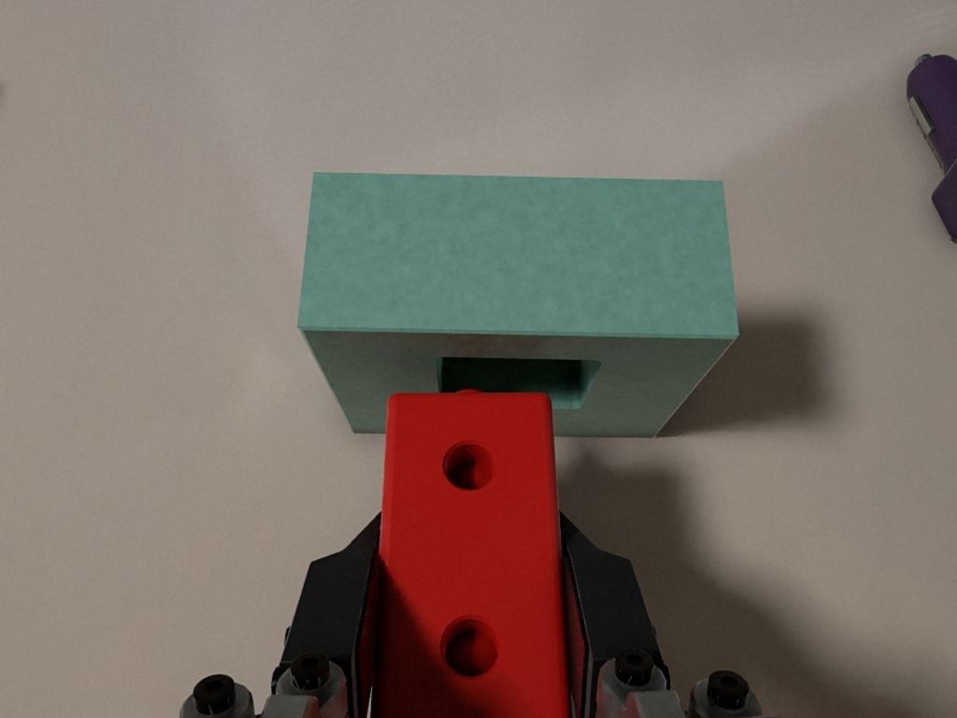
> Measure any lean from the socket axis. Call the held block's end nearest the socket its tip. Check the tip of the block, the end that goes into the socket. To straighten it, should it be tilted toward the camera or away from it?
Toward the camera
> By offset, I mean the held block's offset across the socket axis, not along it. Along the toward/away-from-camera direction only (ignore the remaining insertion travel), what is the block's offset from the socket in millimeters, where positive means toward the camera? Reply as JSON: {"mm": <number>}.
{"mm": 3.4}
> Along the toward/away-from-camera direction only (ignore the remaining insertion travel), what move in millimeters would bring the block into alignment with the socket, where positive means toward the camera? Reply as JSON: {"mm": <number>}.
{"mm": -3.4}
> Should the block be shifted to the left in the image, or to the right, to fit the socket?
It should be shifted to the right.
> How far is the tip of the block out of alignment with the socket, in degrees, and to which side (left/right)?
2 degrees, left
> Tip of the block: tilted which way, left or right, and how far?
2° to the left
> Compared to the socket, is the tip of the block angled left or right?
Left.
